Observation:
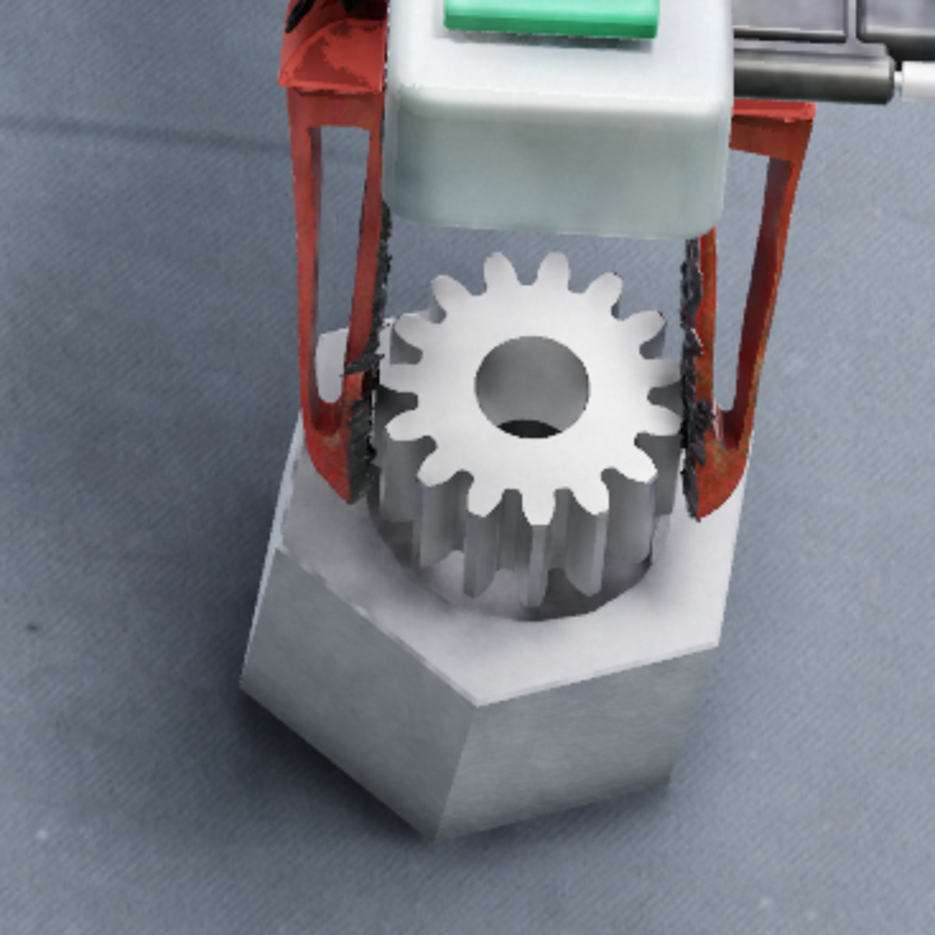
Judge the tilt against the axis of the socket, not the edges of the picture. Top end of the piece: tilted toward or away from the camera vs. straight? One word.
toward
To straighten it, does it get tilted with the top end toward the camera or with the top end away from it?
Top away
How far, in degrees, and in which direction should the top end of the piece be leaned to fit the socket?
5° to the right
